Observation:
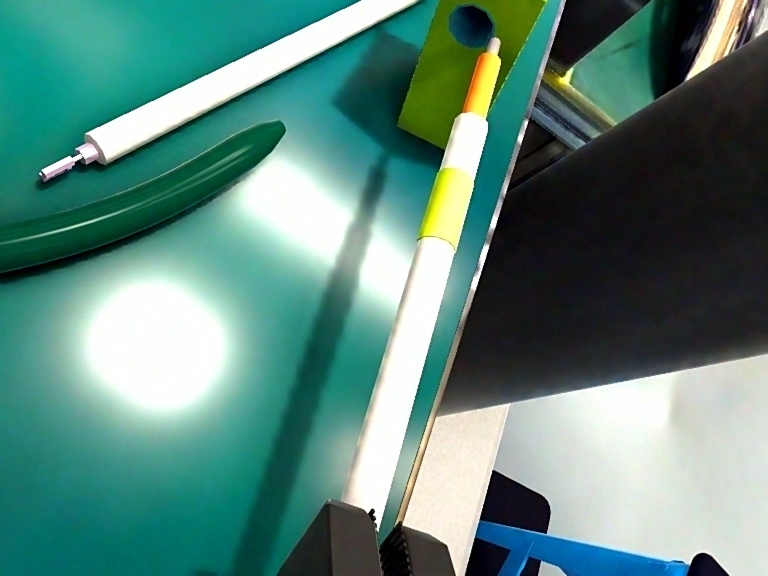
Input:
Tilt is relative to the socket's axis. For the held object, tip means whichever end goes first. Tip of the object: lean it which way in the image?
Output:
Right
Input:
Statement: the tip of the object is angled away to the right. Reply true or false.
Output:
false
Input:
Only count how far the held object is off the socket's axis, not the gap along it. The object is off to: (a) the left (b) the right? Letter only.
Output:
b
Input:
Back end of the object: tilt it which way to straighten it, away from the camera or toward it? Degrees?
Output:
Toward the camera, 5°
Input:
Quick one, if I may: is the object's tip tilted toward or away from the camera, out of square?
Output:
Toward
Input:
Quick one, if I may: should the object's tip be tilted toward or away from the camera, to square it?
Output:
Away
